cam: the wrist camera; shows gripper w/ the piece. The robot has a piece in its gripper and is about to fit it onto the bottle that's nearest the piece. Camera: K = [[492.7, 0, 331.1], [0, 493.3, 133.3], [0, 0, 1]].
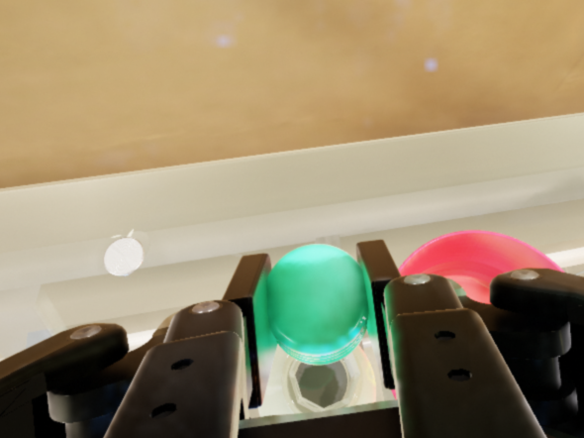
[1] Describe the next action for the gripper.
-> Swing the piece's tail end 5 degrees right and 3 degrees down in the image, pivoting on its leading end. Move the piece 2.6 mm right and 12.5 mm down in the image. Then push it straight on.
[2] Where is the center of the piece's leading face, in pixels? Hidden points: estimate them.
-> (319, 312)
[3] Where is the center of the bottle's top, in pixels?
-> (324, 373)
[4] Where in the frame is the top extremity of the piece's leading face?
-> (320, 263)
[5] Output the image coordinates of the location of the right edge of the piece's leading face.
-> (368, 311)
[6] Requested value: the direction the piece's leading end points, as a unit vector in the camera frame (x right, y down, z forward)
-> [0.03, 0.56, 0.83]
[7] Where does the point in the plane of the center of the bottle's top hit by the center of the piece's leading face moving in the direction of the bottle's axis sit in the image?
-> (316, 327)
